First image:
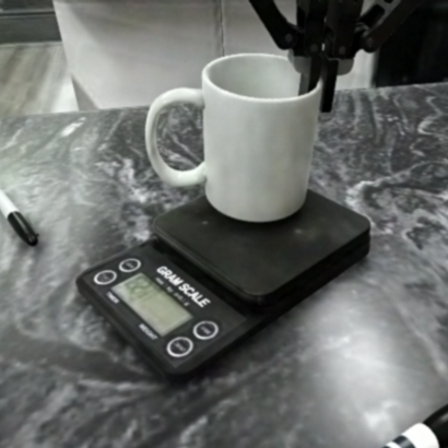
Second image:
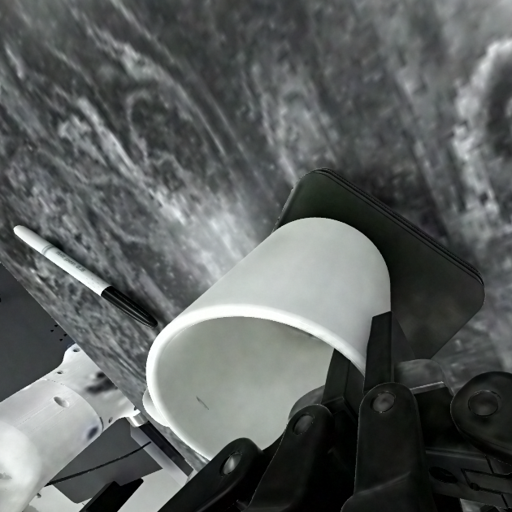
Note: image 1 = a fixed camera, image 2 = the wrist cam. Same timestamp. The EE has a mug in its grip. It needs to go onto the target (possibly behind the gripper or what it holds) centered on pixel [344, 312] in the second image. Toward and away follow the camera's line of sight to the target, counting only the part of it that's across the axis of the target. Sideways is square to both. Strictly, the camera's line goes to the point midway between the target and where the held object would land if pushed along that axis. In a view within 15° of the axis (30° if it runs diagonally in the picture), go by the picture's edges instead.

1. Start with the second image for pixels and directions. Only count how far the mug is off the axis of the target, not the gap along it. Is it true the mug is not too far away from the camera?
Yes
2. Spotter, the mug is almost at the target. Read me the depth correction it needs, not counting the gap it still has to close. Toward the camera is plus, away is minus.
-14.3 mm
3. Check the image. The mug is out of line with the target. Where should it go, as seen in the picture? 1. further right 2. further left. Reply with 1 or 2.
1
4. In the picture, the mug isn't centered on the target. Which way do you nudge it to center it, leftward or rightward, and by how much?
Rightward, 20.5 mm
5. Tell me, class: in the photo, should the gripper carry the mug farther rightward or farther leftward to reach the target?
It should carry it farther rightward.
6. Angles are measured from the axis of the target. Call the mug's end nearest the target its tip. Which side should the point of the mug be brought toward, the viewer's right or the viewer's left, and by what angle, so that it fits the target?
The viewer's right, 6°
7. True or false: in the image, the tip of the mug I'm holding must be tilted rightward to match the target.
True
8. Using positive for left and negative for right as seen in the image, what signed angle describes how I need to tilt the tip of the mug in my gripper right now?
-6°
